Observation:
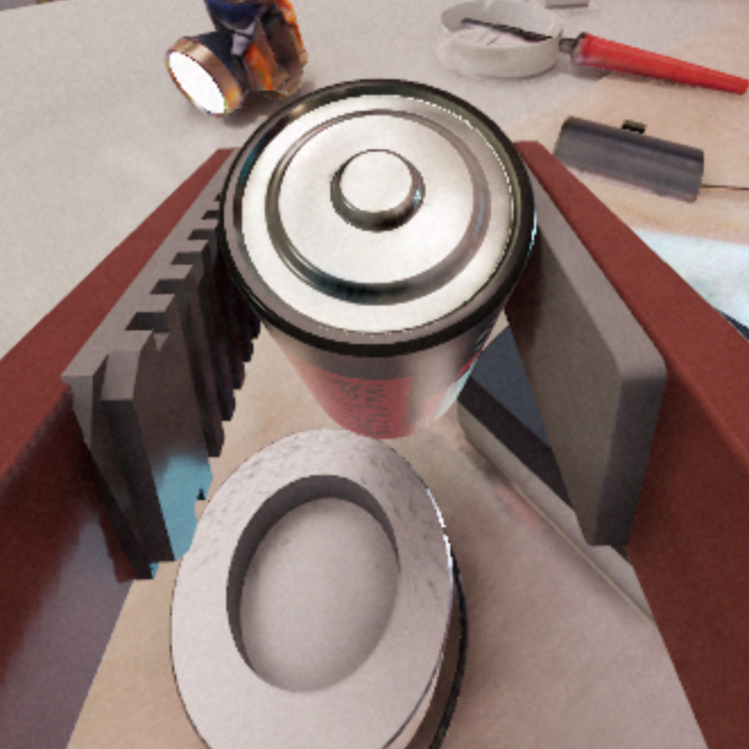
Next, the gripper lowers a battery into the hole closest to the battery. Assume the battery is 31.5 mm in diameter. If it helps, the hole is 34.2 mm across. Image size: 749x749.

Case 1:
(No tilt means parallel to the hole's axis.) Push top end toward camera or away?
away

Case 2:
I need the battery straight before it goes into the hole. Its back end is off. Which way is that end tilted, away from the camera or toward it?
Toward the camera.

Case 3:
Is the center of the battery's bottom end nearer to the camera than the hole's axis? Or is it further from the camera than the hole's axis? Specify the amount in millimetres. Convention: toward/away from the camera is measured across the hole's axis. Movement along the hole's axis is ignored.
20.4 mm further

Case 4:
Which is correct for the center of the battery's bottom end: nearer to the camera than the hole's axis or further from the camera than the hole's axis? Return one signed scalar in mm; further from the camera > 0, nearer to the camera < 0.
20.4

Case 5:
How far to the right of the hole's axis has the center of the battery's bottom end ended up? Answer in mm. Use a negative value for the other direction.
20.3

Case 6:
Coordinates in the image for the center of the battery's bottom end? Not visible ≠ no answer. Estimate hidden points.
x=386, y=346

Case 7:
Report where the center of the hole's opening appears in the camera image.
x=314, y=568

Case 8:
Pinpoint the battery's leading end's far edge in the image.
x=368, y=270

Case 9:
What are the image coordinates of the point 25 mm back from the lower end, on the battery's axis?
x=383, y=301

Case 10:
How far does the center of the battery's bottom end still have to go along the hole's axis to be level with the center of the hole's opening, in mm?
39.3 mm

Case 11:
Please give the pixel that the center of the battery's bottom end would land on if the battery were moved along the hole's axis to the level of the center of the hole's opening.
x=389, y=439
